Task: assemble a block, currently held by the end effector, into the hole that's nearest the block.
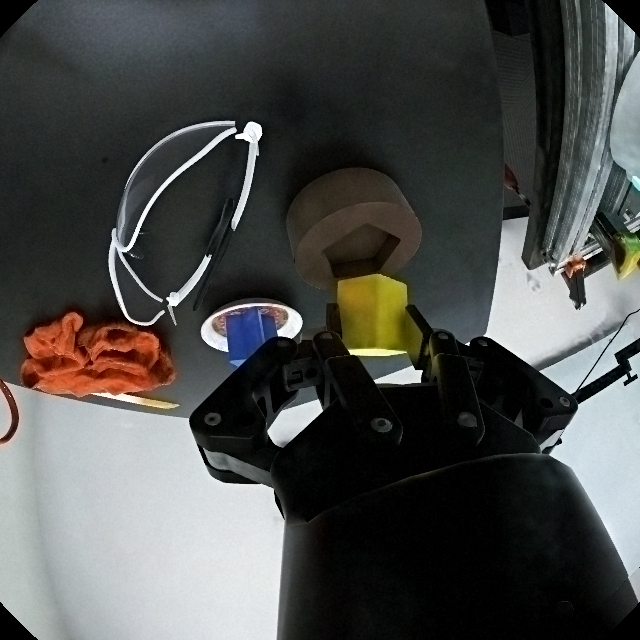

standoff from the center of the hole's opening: 0.010 m
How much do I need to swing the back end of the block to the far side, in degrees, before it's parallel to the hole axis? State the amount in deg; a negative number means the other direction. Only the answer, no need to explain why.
-10
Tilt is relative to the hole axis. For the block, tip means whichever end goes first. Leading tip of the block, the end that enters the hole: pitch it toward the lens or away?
Away
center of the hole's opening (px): x=360, y=253
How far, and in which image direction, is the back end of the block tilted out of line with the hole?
19° to the left
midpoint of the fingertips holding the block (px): x=369, y=317
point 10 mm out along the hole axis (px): x=366, y=267
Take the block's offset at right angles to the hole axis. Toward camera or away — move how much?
20 mm toward the camera.
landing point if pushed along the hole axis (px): x=366, y=272
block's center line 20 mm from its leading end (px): x=371, y=319
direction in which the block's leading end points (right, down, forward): [0.04, -0.98, 0.21]
